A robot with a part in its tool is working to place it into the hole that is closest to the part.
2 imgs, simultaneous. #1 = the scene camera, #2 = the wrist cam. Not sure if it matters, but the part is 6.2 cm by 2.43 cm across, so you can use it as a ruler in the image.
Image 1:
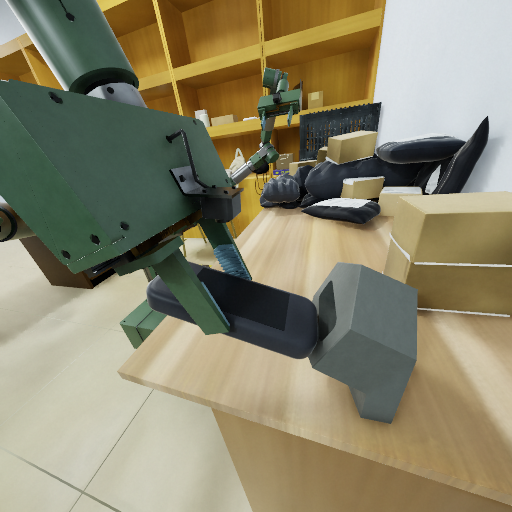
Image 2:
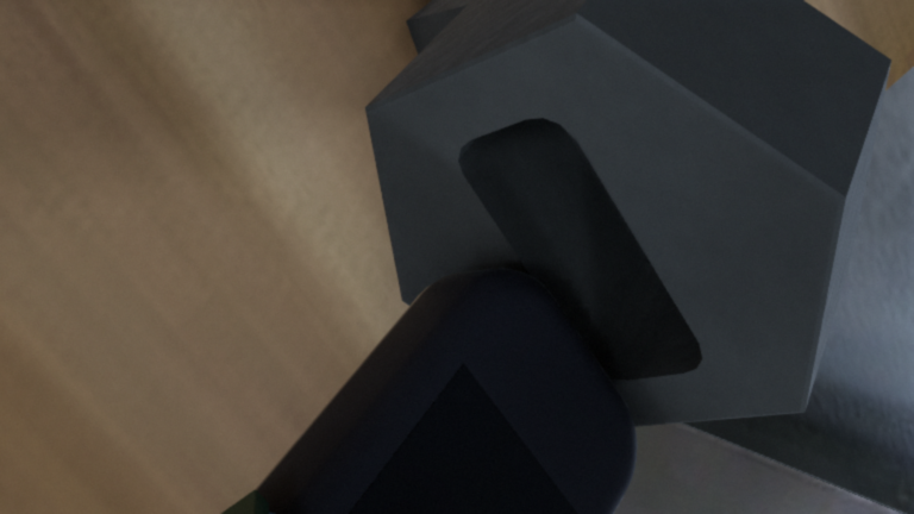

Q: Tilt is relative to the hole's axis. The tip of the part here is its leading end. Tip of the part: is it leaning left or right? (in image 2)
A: Right.
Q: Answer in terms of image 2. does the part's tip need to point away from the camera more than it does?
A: yes
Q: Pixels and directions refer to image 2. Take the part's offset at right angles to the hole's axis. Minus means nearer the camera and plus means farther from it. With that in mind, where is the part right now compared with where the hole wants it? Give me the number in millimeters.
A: +23.0 mm
